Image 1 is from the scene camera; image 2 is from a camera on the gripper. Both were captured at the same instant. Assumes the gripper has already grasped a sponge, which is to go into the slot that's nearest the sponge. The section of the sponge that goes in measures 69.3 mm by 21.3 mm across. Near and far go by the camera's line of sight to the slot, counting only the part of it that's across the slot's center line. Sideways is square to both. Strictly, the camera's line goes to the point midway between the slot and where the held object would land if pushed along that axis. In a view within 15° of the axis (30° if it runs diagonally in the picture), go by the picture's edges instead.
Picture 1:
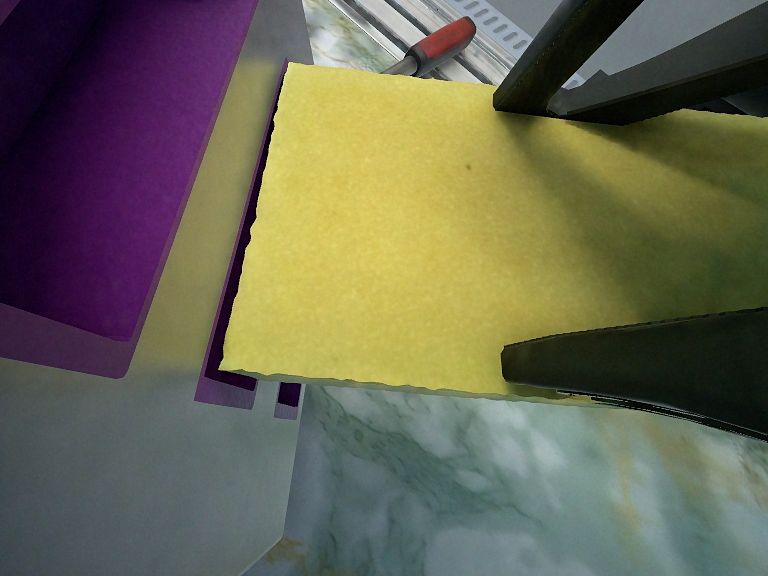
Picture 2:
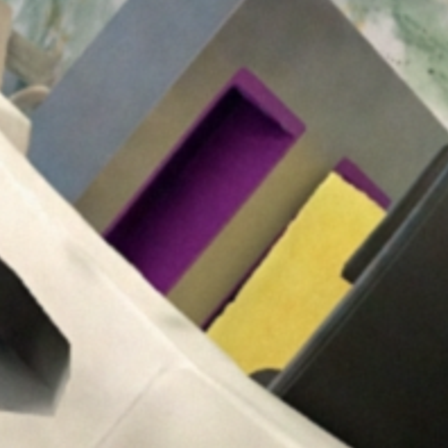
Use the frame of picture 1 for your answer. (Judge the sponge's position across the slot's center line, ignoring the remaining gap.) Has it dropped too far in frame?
No
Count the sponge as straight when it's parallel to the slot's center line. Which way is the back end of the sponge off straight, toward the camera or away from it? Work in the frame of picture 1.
Away from the camera, by 3°.
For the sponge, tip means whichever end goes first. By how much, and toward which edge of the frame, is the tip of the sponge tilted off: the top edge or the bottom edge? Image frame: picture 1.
2° toward the top edge
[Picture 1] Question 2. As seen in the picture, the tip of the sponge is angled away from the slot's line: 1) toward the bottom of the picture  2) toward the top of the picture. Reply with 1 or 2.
2
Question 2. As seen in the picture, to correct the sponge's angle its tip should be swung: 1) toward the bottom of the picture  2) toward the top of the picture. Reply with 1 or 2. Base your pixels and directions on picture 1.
1
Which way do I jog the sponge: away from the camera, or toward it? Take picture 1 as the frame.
away
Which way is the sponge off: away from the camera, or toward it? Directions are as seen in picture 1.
toward
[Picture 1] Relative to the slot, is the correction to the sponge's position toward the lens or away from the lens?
Away from the lens
